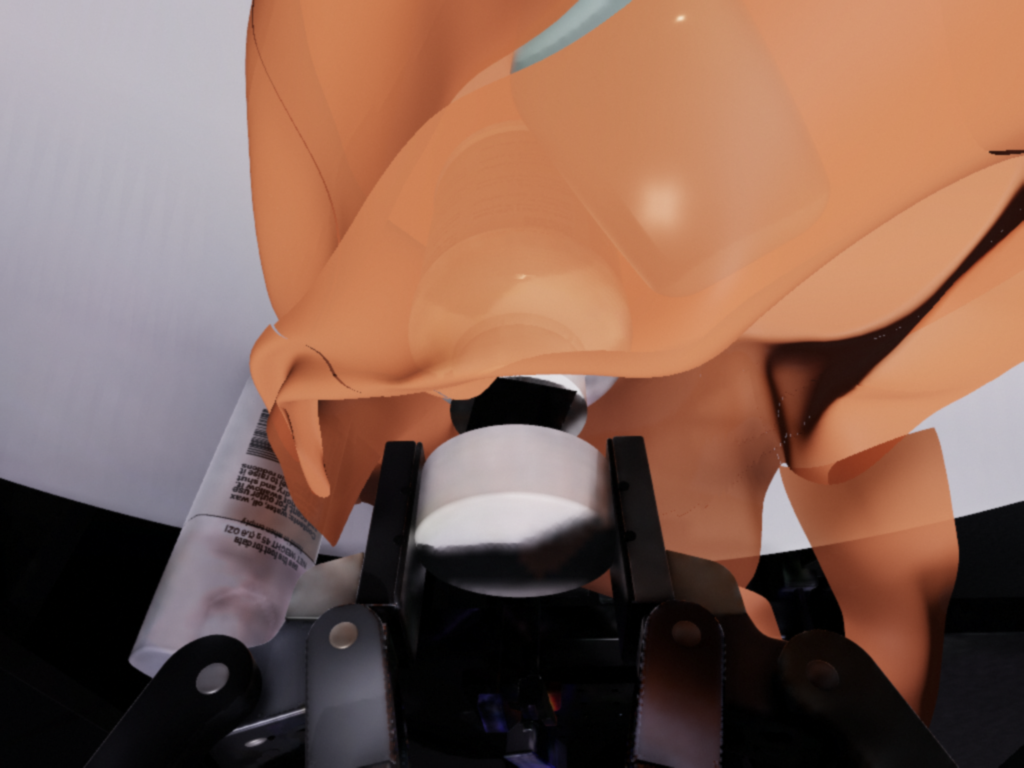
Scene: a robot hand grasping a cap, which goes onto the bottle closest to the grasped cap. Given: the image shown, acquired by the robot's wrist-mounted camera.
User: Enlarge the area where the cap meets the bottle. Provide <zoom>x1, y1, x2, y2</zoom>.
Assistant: <zoom>410, 310, 730, 630</zoom>
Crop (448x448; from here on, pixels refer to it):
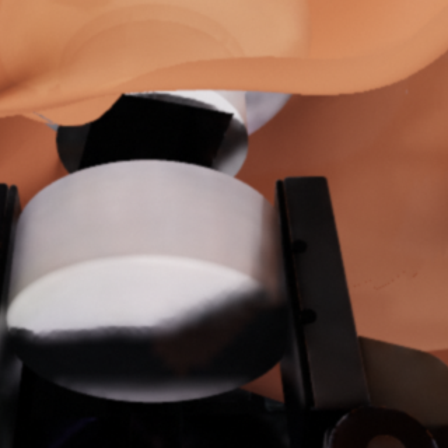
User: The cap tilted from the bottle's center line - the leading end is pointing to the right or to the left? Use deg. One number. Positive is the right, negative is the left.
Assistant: -0.3
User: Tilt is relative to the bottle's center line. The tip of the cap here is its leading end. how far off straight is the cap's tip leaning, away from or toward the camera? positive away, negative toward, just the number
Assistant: -3.0°
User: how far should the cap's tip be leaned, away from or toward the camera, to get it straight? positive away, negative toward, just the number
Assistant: +3.0°
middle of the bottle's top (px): (152, 145)
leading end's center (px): (149, 244)
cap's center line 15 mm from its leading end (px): (148, 337)
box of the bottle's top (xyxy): [56, 74, 248, 206]
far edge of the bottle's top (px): (150, 207)
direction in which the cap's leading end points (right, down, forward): [0.02, -0.74, 0.67]
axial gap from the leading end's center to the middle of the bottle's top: 1.94 cm
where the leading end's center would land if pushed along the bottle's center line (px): (151, 147)
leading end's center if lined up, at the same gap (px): (150, 243)
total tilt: 3.0°
